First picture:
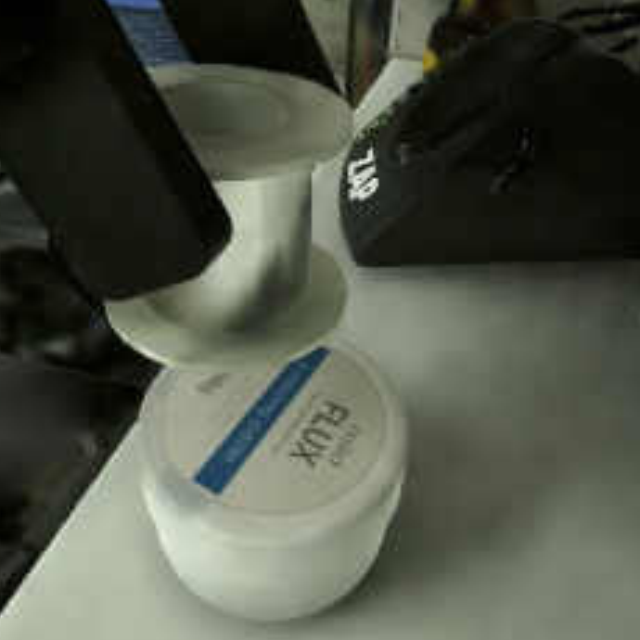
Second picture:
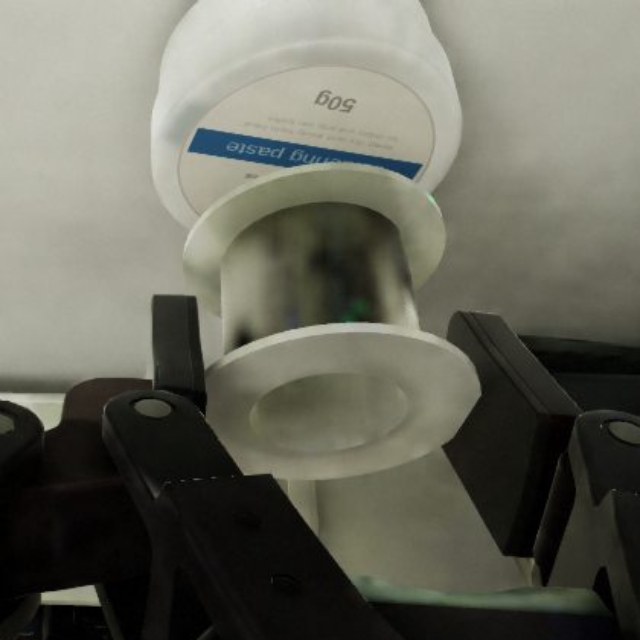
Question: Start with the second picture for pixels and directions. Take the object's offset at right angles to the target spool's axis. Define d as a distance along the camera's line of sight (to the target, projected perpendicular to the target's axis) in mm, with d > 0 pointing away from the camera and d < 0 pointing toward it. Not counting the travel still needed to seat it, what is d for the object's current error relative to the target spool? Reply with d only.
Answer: -7.8
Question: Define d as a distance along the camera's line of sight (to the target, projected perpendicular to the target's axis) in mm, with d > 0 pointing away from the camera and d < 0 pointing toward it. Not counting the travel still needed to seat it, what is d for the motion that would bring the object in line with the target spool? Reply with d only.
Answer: 7.8
